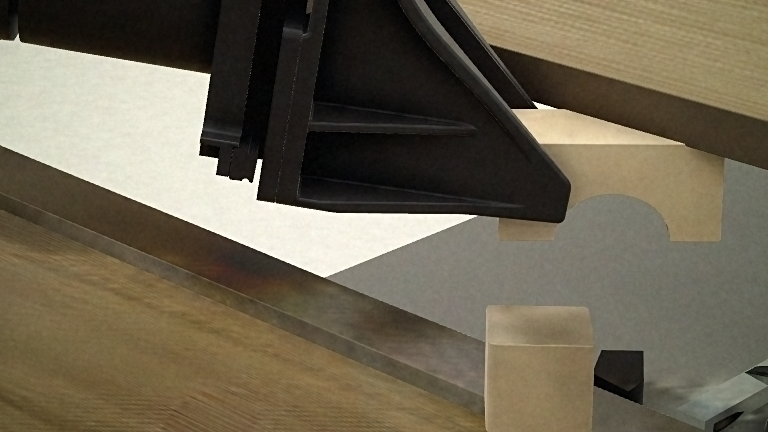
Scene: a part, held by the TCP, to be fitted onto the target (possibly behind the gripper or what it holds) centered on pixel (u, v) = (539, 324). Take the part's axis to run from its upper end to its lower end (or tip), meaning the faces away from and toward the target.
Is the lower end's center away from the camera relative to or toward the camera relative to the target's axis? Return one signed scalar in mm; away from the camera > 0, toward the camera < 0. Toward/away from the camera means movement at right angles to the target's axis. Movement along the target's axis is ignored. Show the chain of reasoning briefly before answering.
Lower end at (606, 222), target at (539, 324)
Gap along the axis ≈ 33.3 mm
Pushed straight on, it lands at (601, 329)
Its miss has a component of 2.4 px toward the camera
Scale that way ≈ 1.39 px/mm
Offset = 2.4 / 1.39 = 1.7 mm
=> -1.7
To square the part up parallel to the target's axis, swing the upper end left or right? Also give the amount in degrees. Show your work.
Lower end at (606, 222)
20 mm back along its center line: (608, 156)
If it were straight, that would be at (608, 156)
The difference has a component of 0.6 px left
At about 3.57 px/mm, that's 0.6 / 3.57 = 0.2 mm
Its upper end leans asin(0.2 / 20) = 1° that way, so its lower end points right
=> right, 1 degree
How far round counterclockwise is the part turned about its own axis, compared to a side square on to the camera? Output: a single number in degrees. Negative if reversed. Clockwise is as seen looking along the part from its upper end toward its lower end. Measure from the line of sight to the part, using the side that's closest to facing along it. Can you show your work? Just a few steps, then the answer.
Across its lower end, its midline runs from (497, 221) to (715, 222)
Square to the camera, that would run from (497, 218) to (715, 225)
So it's rolled about 4° counterclockwise
=> 4
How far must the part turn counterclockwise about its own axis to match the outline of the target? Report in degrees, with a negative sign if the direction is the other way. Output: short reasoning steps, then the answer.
Across its lower end, its midline runs from (497, 221) to (715, 222)
Matched to the target, that would run from (497, 221) to (715, 222)
So it's rolled about 0°
=> 0
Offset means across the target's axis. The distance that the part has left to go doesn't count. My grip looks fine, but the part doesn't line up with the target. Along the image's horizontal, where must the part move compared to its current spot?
To the left of it.
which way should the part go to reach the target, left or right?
left
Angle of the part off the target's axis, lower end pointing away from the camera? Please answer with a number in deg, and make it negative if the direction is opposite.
0
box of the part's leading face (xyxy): [496, 203, 720, 242]
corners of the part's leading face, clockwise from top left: (496, 203), (709, 204), (720, 242), (498, 240)
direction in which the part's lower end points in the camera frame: [0.00, 0.93, 0.37]
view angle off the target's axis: 66 degrees
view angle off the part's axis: 68 degrees
